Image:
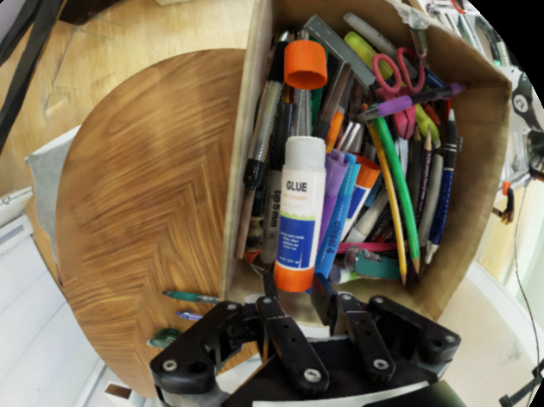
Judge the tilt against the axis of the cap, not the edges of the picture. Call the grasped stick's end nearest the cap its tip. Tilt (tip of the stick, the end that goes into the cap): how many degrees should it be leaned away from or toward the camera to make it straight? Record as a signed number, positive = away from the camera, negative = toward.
8.3°
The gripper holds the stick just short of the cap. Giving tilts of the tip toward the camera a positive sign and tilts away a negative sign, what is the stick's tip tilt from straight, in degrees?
+8.3°
